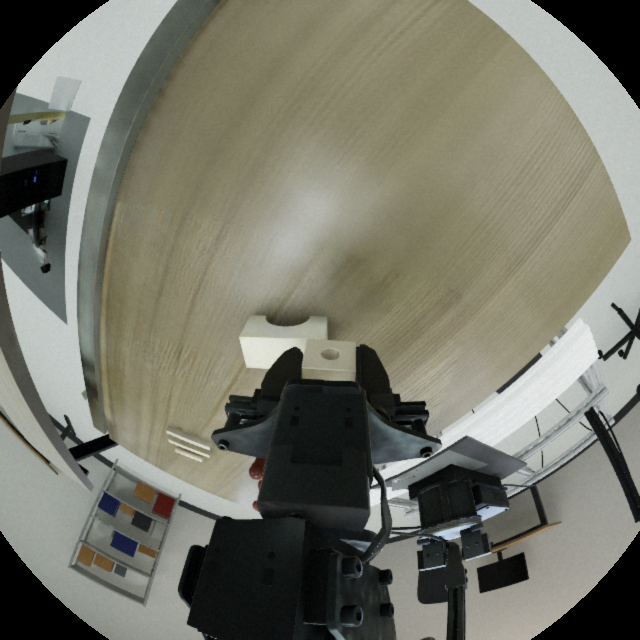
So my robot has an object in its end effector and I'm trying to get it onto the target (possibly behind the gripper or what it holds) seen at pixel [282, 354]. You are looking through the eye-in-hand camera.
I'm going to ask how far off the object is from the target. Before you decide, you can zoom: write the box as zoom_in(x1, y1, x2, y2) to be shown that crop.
zoom_in(240, 140, 570, 470)
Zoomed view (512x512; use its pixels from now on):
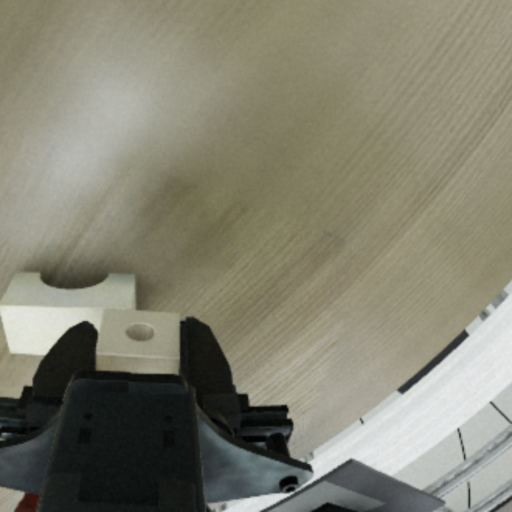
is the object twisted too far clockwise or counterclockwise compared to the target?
clockwise
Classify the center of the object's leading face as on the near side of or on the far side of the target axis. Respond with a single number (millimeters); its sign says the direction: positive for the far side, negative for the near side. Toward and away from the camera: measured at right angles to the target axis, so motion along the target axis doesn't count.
-15
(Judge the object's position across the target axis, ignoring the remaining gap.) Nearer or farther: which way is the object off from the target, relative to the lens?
Nearer
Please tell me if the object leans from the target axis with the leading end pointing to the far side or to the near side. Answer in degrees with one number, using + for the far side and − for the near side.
3
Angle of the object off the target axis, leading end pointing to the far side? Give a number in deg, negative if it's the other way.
3
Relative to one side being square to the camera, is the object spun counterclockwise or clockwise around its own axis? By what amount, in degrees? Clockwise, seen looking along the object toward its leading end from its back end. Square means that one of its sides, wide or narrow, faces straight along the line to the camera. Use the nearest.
0°
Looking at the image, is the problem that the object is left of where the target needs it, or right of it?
It's right of it.
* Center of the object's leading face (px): (139, 337)
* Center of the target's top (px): (66, 333)
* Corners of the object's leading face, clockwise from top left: (103, 306), (180, 311), (172, 365), (103, 361)
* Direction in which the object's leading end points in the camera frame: [0.07, -0.48, 0.87]
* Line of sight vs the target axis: 42°
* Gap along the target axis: 11 mm
